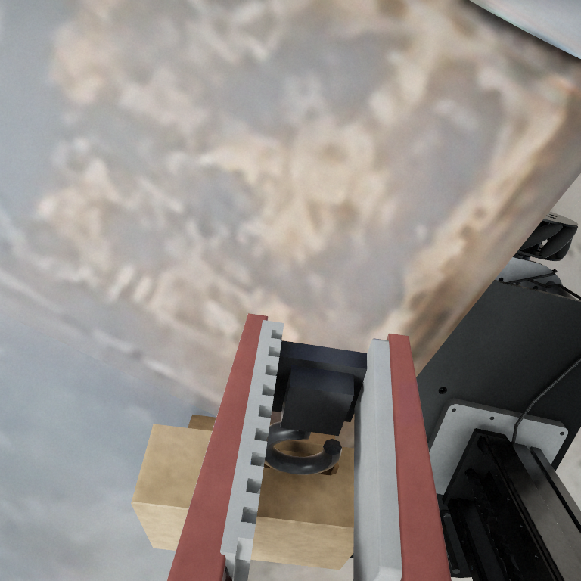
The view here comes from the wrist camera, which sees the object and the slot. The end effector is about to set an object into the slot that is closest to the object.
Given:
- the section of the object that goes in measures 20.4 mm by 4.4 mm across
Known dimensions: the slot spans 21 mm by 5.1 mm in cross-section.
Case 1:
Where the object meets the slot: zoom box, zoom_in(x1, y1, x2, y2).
zoom_in(210, 360, 410, 560)
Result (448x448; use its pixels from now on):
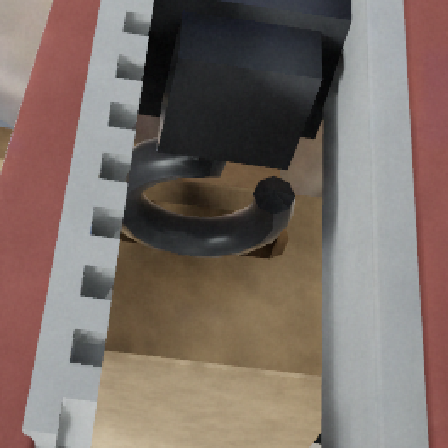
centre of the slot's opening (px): [197, 228]
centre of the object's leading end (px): [183, 246]
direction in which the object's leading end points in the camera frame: [-0.14, 0.73, 0.67]
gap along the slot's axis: 2.3 mm
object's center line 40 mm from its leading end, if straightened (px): [228, 72]
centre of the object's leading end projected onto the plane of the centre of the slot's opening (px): [181, 253]
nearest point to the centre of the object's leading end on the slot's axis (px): [199, 220]
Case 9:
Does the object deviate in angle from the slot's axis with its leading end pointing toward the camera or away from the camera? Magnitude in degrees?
toward, 8°
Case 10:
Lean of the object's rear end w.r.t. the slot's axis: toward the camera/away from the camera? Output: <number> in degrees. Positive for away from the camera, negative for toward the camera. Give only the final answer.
8
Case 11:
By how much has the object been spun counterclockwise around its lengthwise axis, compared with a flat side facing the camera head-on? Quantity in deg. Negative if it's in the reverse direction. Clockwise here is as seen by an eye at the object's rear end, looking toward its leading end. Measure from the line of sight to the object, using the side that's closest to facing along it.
11
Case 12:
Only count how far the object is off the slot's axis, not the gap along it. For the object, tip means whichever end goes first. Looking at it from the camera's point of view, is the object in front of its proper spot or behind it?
front
